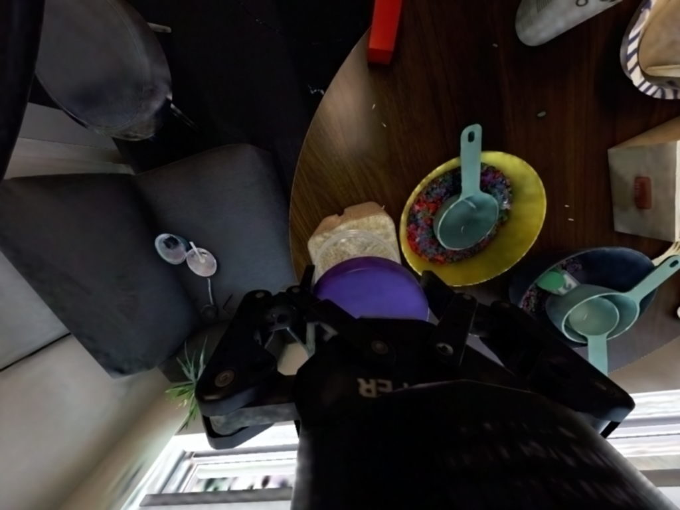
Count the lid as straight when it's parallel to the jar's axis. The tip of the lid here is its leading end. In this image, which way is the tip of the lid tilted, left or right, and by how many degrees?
Left, 4 degrees
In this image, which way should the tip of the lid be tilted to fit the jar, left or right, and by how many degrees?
Right, 4 degrees
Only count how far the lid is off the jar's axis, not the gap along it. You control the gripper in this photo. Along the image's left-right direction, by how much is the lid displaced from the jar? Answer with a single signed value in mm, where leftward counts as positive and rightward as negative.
-6.1 mm
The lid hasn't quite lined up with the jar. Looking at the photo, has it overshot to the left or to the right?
It has overshot to the right.
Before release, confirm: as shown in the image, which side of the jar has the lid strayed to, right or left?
Right
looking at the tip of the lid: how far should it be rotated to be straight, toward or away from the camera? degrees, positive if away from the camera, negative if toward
+5°
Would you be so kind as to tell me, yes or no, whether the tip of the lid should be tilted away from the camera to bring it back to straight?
Yes
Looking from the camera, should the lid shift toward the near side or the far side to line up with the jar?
Near side
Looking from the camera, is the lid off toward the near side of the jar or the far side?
Far side
